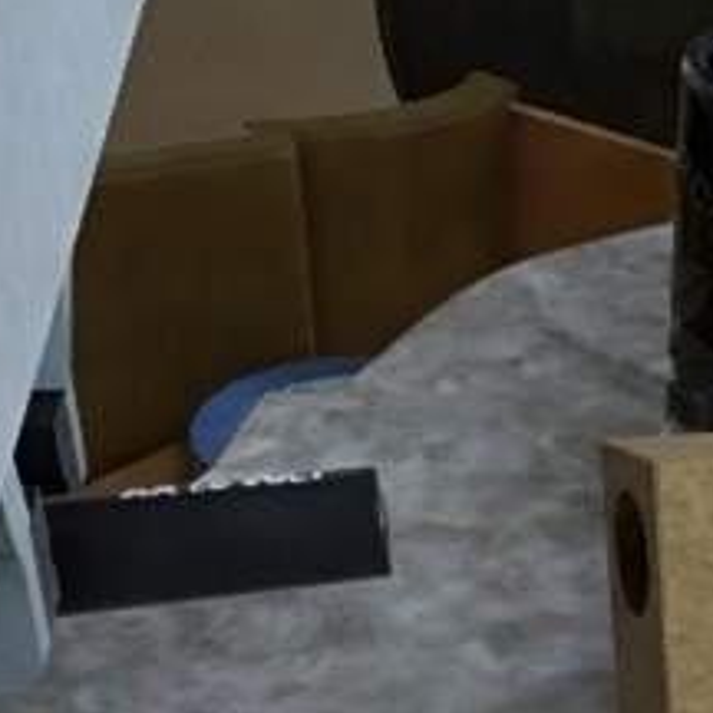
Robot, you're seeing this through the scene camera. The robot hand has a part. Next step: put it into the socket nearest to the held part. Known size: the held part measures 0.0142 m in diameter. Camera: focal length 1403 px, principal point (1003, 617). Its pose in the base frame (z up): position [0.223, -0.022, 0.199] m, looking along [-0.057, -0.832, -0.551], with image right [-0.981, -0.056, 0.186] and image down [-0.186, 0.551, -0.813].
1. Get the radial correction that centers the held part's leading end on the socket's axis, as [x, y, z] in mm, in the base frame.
[-2.5, 4.3, -4.9]
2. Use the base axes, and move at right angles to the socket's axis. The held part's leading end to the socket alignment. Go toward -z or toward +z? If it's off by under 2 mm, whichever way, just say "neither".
-z
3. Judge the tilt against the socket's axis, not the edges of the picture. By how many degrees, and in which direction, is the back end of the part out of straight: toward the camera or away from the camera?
6.8°, away from the camera
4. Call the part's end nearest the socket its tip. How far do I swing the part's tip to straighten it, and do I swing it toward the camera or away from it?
6.8°, away from the camera
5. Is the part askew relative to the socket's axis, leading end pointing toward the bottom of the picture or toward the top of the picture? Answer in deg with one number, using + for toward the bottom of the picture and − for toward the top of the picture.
-1.9
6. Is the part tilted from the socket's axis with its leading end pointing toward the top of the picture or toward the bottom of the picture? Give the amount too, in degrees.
Up, 1.9°
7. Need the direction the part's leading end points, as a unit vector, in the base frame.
[-0.90, -0.43, 0.09]
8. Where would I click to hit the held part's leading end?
(388, 521)
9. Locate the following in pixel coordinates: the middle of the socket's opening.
(631, 553)
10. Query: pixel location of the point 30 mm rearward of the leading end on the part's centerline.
(114, 551)
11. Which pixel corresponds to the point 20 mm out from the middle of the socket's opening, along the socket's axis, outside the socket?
(476, 567)
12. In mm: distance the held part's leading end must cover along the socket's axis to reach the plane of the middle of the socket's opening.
30 mm
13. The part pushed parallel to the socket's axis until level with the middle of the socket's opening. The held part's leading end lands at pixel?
(623, 503)
